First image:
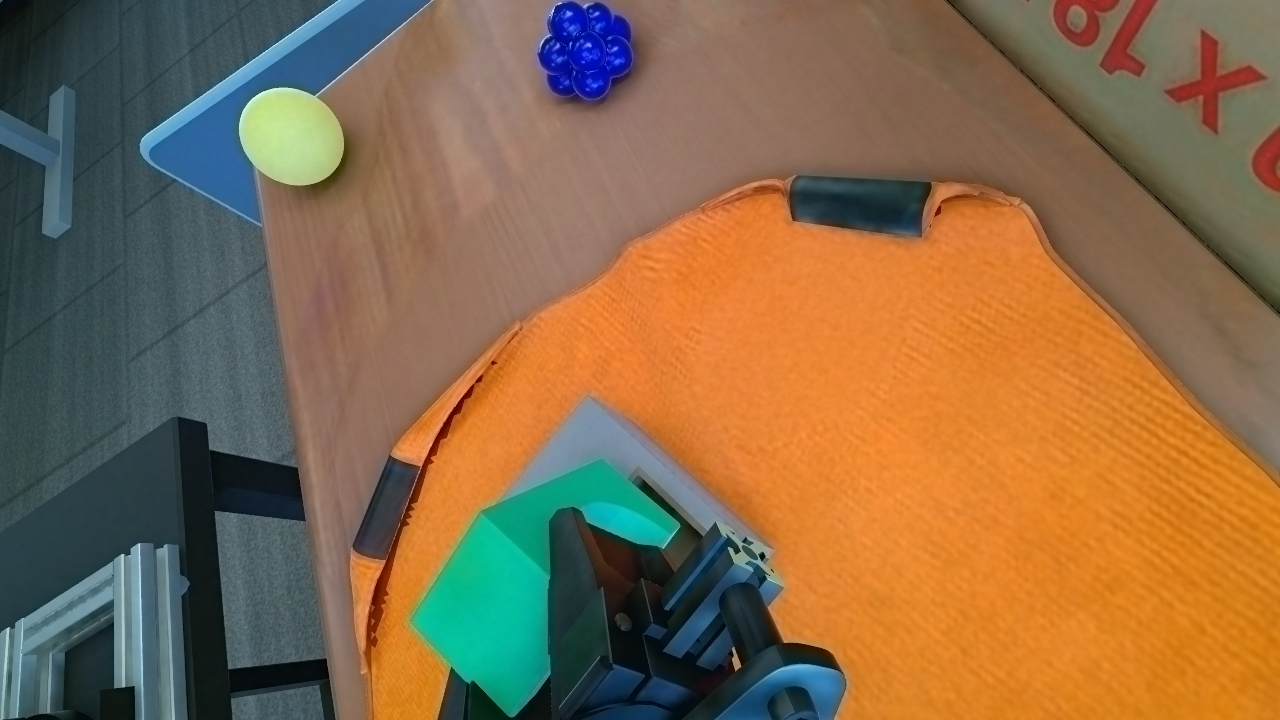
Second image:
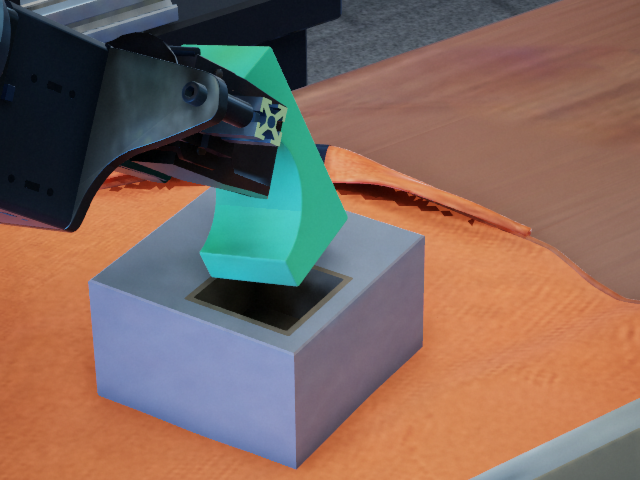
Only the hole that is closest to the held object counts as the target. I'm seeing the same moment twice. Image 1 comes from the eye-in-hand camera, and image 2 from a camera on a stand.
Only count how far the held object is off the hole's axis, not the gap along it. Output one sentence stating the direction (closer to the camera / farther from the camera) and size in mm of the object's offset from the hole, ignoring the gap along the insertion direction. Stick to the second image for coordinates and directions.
The object is 5 mm farther from the camera.
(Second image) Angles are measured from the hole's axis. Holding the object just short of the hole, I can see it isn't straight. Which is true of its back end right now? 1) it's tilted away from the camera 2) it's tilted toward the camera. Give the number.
2
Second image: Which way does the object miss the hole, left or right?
right
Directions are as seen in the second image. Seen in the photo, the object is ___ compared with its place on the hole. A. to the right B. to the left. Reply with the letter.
A
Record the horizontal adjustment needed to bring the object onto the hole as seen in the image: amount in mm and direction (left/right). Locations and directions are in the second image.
3 mm left
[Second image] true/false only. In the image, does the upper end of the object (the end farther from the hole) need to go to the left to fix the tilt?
false
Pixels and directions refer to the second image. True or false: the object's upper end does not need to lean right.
false
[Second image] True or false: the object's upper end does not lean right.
true
